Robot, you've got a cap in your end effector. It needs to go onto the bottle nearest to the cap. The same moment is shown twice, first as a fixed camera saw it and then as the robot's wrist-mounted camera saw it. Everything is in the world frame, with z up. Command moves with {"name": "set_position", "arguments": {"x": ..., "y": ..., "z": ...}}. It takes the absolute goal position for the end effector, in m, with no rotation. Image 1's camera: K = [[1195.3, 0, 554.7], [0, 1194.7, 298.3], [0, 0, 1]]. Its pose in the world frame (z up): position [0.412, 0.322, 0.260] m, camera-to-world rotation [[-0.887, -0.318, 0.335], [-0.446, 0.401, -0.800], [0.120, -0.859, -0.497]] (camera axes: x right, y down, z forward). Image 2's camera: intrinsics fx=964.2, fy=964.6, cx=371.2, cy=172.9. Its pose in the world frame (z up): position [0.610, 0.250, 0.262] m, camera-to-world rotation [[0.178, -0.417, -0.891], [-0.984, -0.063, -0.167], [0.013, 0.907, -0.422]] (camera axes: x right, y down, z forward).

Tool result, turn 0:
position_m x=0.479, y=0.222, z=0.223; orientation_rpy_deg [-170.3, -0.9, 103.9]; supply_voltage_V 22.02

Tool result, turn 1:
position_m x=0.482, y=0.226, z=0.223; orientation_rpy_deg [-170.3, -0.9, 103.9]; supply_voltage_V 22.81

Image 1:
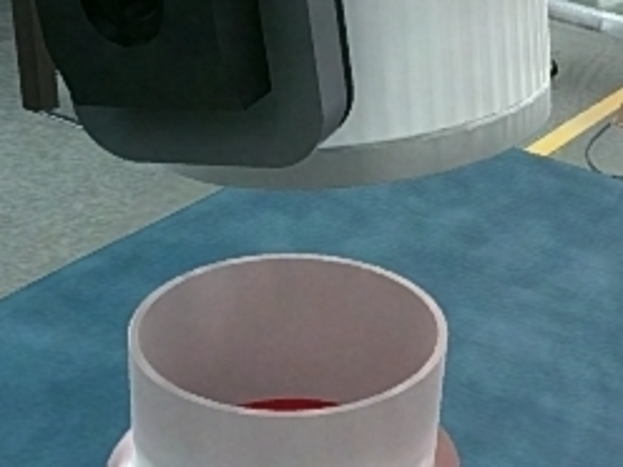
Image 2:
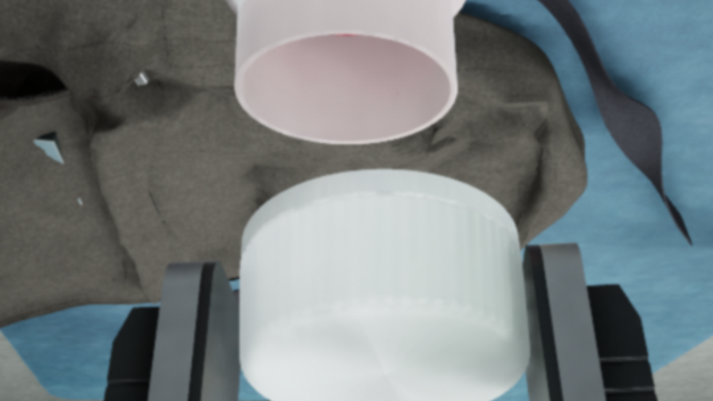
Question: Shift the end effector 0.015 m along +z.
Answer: {"name": "set_position", "arguments": {"x": 0.482, "y": 0.226, "z": 0.238}}

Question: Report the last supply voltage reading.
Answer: 22.81 V
